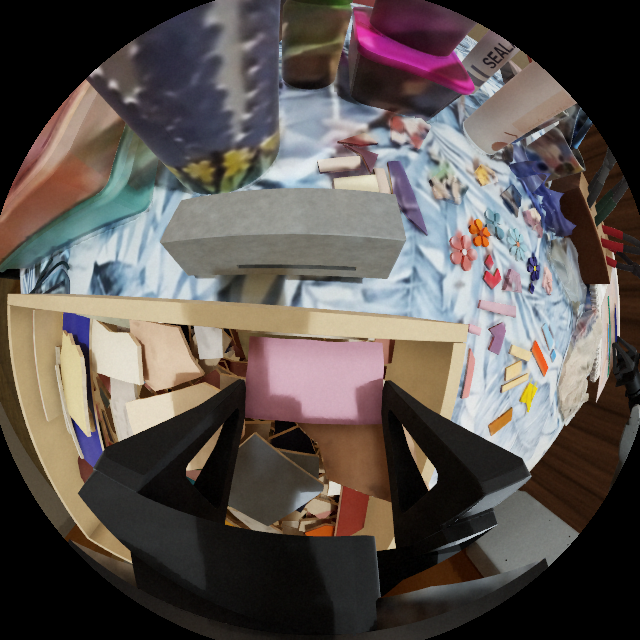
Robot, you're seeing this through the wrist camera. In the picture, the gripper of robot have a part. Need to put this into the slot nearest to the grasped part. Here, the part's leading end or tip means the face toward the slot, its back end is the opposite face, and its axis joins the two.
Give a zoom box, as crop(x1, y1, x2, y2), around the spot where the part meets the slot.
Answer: crop(200, 240, 450, 490)
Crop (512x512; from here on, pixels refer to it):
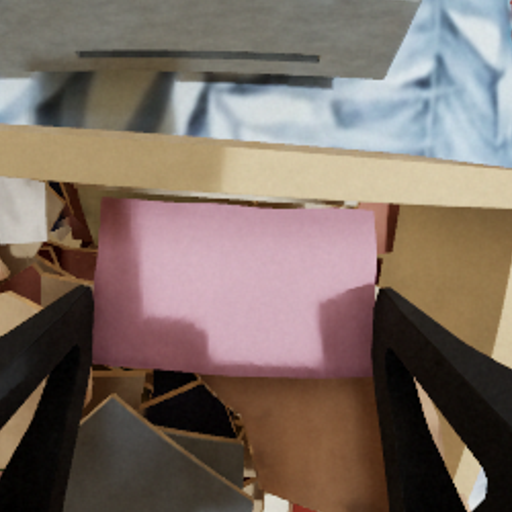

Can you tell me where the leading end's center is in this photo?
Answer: (237, 204)

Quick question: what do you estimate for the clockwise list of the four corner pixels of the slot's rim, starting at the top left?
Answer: (74, 50), (320, 55), (318, 63), (78, 58)

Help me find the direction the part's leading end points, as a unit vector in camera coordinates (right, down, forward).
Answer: [0.04, -0.98, 0.20]

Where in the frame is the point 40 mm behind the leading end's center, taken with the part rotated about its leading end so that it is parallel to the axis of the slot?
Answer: (229, 368)

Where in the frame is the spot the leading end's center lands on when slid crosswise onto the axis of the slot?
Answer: (179, 199)

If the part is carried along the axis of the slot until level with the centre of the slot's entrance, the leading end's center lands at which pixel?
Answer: (244, 60)

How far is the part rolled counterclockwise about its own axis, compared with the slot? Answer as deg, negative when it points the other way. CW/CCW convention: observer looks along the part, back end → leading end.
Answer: -1

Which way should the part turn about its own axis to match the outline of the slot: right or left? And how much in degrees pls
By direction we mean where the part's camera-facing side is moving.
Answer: Left, 1°

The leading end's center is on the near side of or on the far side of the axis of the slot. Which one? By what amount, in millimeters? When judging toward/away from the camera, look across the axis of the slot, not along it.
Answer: Far side, 0.8 mm

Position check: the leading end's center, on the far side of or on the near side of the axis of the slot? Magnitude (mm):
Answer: Far side, 0.8 mm

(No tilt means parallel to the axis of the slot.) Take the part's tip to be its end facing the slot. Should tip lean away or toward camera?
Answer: away

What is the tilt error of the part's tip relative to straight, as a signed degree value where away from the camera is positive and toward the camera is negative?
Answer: -9°
